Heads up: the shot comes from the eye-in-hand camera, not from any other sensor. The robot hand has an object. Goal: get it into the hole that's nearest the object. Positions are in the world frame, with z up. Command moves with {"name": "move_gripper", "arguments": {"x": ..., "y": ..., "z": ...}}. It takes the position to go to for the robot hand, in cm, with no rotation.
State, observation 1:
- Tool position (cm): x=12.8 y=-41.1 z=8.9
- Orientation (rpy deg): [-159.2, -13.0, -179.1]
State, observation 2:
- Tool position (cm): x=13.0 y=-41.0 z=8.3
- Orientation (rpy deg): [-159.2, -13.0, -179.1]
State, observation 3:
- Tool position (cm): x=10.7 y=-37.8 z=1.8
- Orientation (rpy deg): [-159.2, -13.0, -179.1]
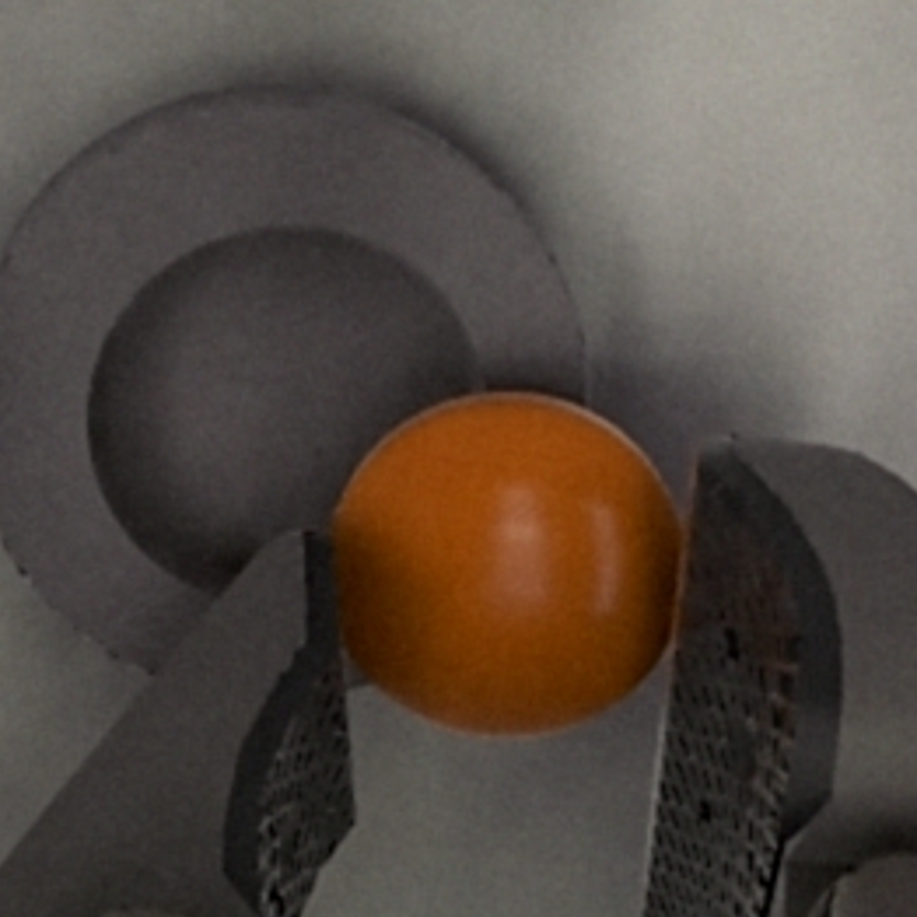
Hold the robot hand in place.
{"name": "move_gripper", "arguments": {"x": 10.7, "y": -37.8, "z": 1.8}}
